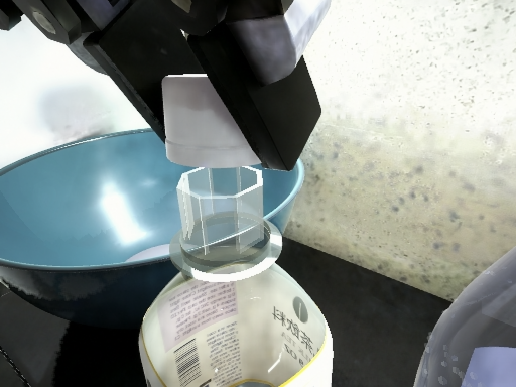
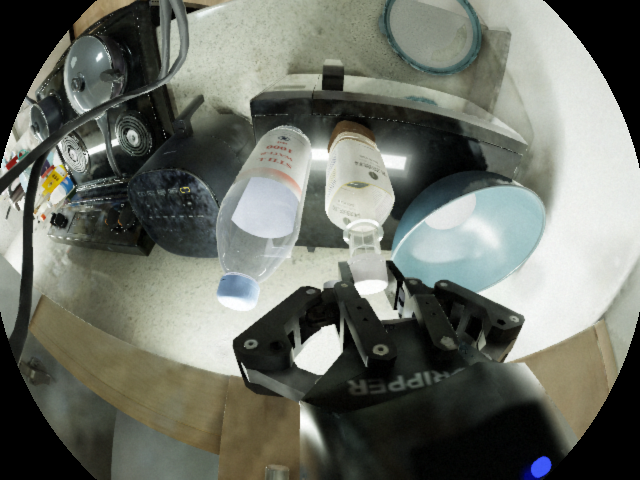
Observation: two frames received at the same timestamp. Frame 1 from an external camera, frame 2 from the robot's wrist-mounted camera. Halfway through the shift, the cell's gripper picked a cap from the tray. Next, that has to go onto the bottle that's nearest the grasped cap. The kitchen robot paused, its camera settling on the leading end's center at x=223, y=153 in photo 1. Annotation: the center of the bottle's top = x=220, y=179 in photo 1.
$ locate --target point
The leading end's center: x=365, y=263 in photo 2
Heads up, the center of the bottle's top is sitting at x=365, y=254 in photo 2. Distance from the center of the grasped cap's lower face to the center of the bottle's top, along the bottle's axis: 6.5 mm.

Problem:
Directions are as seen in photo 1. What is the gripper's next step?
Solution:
Swing the cap's tail end 6 deg closer to the camera, pivoting on its leading end. Move the cap 0.0012 m left and 0.0015 m closer to the camera. Then push it straight on.
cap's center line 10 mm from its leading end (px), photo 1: x=221, y=115
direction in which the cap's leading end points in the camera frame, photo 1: [0.01, 0.94, 0.34]
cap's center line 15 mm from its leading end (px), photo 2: x=368, y=281
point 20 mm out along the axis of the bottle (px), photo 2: x=367, y=277
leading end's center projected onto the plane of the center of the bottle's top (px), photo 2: x=365, y=256
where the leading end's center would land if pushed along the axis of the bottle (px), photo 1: x=225, y=176
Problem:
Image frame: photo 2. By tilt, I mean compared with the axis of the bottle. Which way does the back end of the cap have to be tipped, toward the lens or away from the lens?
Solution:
Toward the lens
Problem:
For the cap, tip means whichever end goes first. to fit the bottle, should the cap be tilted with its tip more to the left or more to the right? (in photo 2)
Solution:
right
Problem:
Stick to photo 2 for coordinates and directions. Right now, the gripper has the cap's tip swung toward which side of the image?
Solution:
Left
